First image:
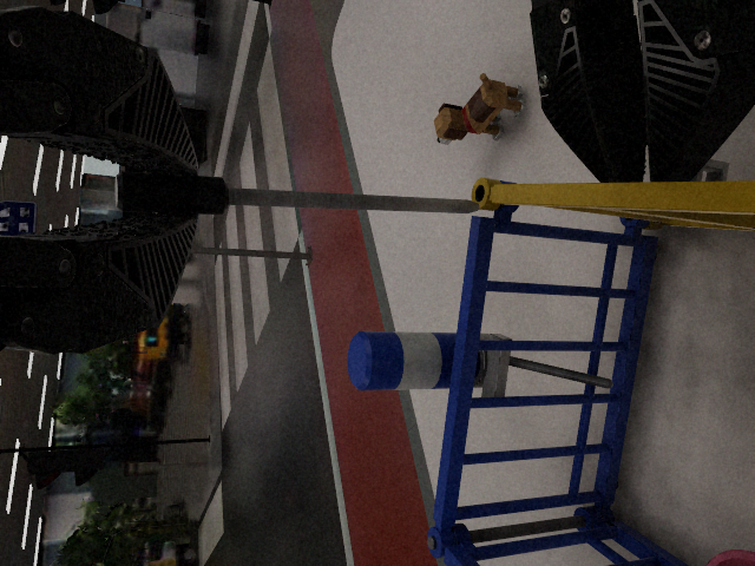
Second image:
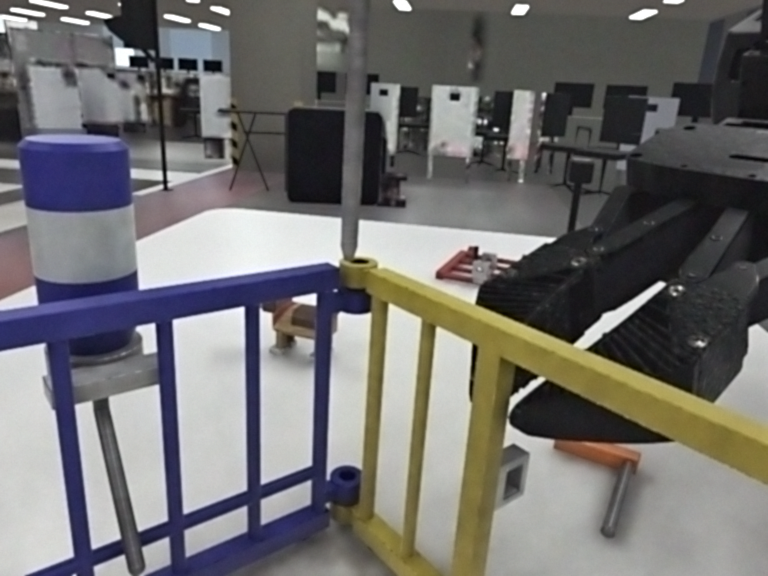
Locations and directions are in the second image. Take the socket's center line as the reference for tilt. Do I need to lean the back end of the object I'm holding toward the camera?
No.
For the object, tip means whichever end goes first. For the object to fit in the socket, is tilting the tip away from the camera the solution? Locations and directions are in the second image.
No
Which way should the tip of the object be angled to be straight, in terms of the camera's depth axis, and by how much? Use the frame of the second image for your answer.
Toward the camera, 6°
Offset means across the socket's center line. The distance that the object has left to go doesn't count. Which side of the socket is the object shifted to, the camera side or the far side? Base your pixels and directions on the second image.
The camera side, 5.5 mm.
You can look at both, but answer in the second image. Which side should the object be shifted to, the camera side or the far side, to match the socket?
The far side, 5.5 mm.
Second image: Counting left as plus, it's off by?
3.6 mm
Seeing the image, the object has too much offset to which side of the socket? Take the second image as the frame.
The left
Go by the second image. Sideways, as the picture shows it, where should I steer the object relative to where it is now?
Further right
